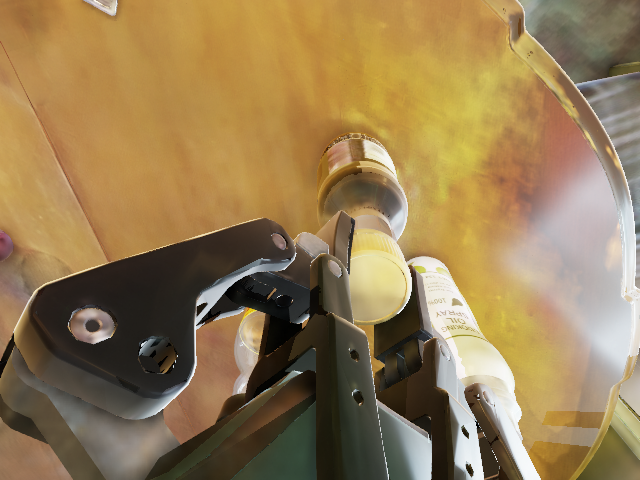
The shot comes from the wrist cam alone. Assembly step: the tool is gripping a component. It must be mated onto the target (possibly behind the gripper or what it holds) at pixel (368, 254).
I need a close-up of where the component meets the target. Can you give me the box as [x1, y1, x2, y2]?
[300, 170, 450, 320]
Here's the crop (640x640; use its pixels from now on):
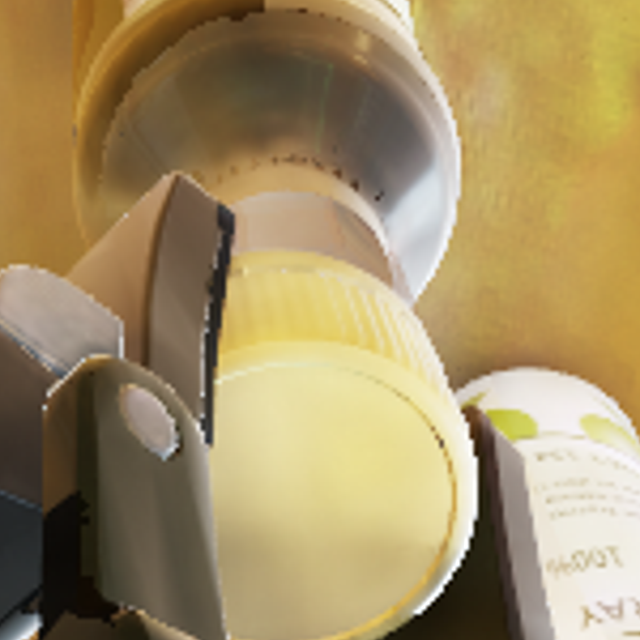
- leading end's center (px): (266, 409)
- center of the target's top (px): (293, 360)
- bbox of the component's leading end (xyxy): [95, 248, 438, 556]
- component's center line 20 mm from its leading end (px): (287, 514)
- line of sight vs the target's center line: 25.5 deg
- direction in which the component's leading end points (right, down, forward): [0.03, -0.38, 0.93]
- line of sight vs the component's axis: 26.9 deg
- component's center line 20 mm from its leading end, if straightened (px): (281, 516)
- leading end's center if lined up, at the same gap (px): (306, 426)
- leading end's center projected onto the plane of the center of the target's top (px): (257, 344)
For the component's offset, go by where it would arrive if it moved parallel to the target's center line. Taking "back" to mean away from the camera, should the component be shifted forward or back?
back
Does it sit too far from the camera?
No.
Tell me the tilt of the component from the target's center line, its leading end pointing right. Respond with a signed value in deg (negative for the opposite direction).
-1.4
